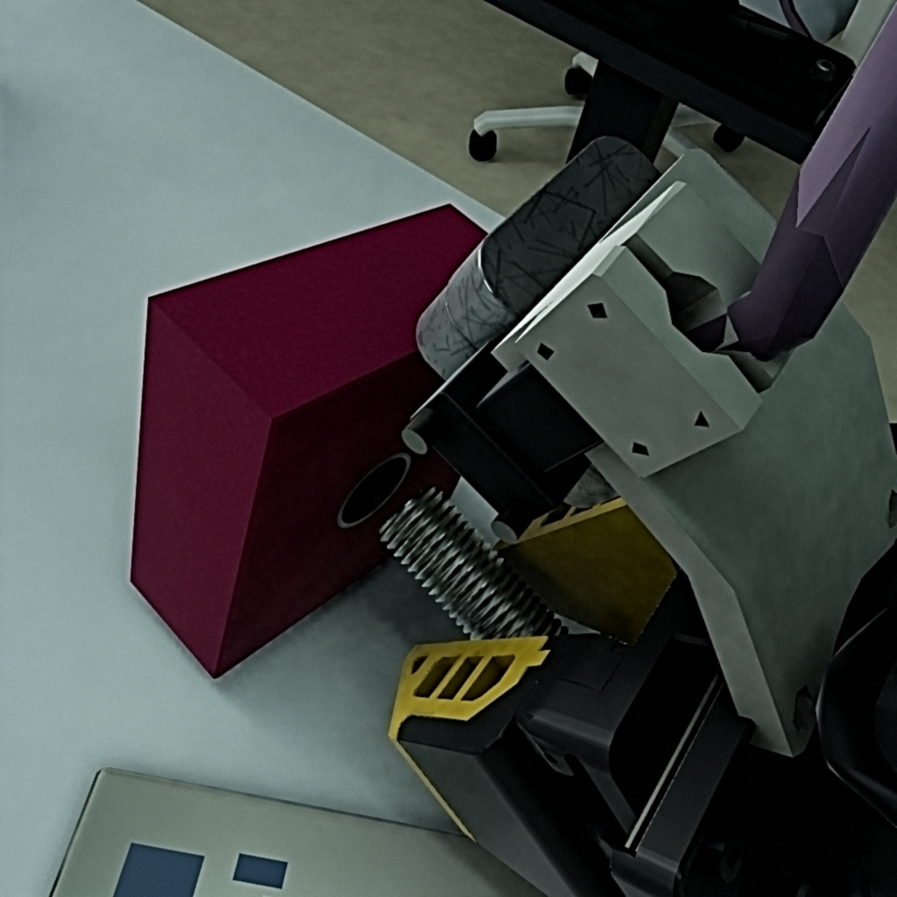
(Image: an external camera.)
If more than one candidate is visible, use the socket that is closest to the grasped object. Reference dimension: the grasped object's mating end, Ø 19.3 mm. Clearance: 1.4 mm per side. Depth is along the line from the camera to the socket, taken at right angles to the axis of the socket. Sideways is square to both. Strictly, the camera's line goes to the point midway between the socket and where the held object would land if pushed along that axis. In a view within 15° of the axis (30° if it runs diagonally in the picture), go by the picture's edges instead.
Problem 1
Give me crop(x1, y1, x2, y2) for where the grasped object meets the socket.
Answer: crop(250, 400, 610, 760)
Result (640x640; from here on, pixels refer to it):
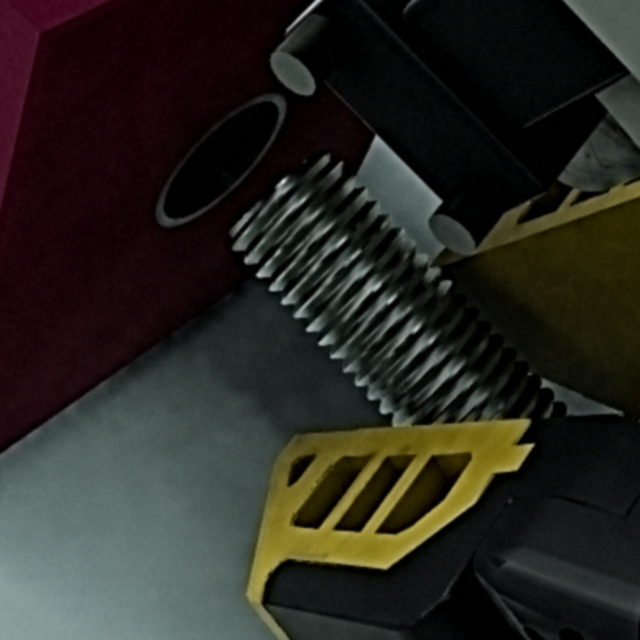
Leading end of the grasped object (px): [274, 189]
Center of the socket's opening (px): [222, 160]
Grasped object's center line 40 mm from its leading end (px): [471, 405]
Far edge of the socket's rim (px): [240, 177]
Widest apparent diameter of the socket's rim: 156 px
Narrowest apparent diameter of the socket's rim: 52 px
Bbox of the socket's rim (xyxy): [163, 101, 278, 218]
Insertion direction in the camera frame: [-0.71, -0.64, 0.30]
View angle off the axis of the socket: 71 deg
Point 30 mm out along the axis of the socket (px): [373, 306]
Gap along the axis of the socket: 0.009 m
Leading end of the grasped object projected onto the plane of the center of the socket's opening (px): [230, 147]
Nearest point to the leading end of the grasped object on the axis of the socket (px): [266, 202]
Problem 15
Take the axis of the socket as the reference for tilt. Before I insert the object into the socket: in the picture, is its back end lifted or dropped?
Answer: Dropped
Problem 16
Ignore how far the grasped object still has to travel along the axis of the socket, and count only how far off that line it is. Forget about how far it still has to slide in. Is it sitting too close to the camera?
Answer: Yes
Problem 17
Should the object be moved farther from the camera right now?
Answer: Yes
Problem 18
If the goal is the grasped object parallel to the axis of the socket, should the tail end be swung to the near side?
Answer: Yes
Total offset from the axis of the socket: 0.003 m
